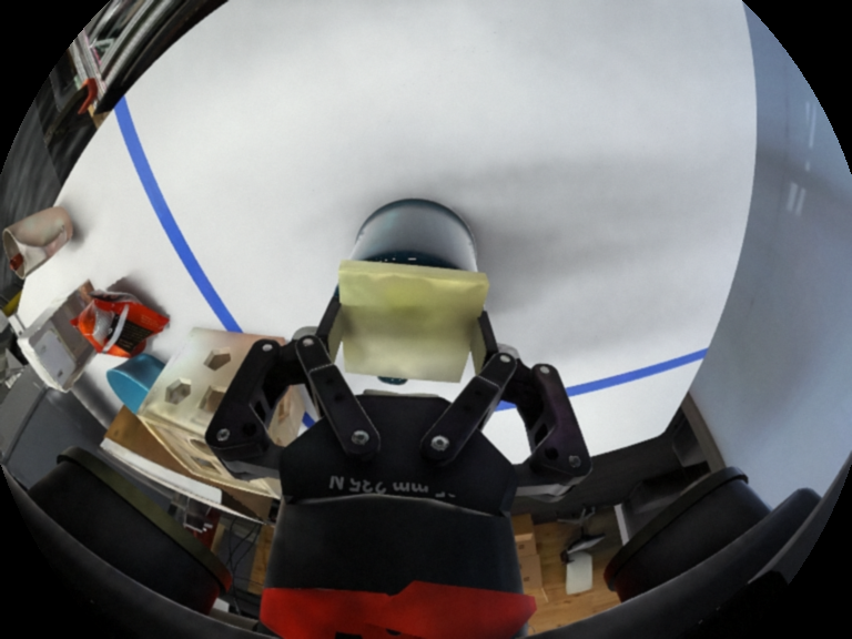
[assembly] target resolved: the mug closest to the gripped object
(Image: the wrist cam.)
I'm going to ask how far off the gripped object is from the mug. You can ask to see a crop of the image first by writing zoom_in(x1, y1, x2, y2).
zoom_in(240, 160, 520, 440)
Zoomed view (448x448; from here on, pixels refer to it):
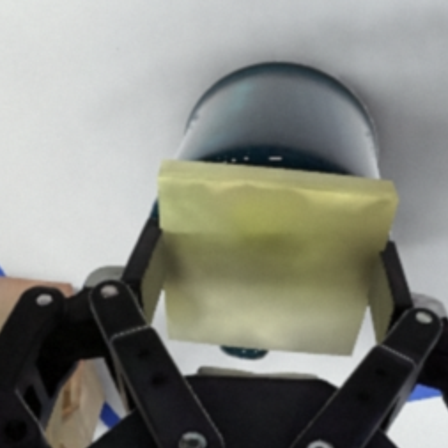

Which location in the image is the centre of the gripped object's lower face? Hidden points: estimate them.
(266, 259)

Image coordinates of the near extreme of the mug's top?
(279, 155)

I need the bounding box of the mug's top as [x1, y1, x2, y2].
[147, 154, 386, 344]

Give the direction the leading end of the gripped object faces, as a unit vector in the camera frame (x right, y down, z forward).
[0.02, -0.62, 0.78]

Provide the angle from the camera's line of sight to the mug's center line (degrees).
40

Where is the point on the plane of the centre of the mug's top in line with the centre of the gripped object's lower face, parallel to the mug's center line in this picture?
(267, 255)

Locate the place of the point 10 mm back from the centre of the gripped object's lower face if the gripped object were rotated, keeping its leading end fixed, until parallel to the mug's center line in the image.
(264, 277)

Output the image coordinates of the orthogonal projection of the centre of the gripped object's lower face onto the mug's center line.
(265, 268)

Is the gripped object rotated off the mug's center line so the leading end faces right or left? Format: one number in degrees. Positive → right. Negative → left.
0

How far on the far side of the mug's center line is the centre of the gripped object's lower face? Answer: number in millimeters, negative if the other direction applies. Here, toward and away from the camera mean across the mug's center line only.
-4.4

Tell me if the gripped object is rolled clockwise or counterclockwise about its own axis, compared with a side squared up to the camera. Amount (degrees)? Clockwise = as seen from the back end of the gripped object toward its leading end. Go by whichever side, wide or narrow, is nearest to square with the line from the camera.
0°
